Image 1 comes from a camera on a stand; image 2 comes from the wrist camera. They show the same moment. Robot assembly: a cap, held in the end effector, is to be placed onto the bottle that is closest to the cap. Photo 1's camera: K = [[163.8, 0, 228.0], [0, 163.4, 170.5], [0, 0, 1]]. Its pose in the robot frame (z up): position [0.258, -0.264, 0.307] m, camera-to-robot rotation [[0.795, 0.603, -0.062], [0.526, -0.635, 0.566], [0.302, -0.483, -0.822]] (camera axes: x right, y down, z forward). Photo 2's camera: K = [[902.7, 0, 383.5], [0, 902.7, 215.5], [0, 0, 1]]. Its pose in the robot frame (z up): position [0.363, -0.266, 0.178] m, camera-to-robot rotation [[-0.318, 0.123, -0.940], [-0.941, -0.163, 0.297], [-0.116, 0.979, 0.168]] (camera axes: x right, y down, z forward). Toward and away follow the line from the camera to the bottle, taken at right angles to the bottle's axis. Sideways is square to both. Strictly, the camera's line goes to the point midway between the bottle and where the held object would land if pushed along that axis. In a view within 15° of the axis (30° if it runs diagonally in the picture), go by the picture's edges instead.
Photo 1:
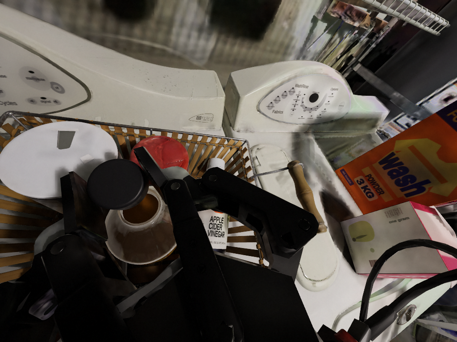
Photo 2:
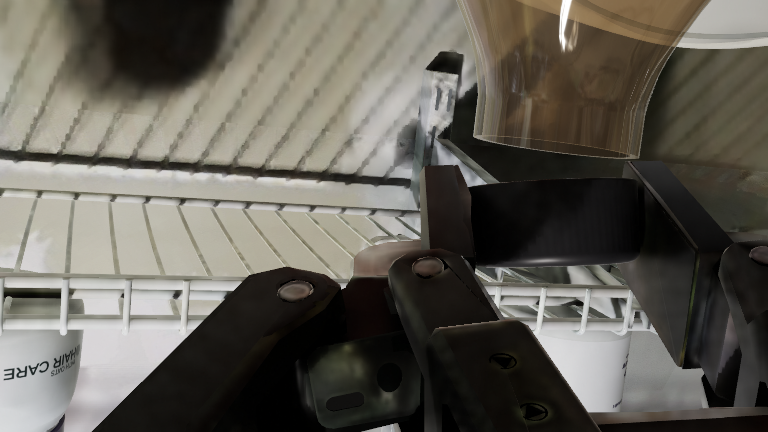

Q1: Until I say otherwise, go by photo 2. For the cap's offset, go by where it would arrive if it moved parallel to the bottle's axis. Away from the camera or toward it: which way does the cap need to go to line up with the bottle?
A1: toward
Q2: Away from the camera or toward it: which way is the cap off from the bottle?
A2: away
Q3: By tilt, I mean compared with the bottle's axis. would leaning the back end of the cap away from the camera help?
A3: yes
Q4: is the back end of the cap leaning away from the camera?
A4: no
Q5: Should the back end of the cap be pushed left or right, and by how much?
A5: Left, 11°
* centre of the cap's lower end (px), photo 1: (124, 186)
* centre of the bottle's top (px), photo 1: (139, 205)
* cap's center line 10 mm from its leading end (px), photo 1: (119, 183)
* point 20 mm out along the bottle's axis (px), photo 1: (134, 194)
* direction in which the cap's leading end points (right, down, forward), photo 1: [-0.29, 0.25, 0.92]
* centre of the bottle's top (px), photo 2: (555, 146)
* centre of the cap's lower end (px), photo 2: (549, 184)
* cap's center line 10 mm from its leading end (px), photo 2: (551, 241)
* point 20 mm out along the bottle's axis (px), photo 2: (537, 268)
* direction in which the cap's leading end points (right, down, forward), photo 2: [-0.04, -1.00, 0.03]
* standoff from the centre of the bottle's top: 7.6 mm
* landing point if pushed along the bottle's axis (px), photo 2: (555, 141)
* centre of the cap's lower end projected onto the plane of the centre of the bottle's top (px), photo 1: (126, 190)
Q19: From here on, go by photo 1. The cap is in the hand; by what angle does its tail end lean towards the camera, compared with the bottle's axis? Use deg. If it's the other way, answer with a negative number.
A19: 12
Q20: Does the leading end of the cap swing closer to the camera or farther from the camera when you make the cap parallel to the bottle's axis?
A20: closer
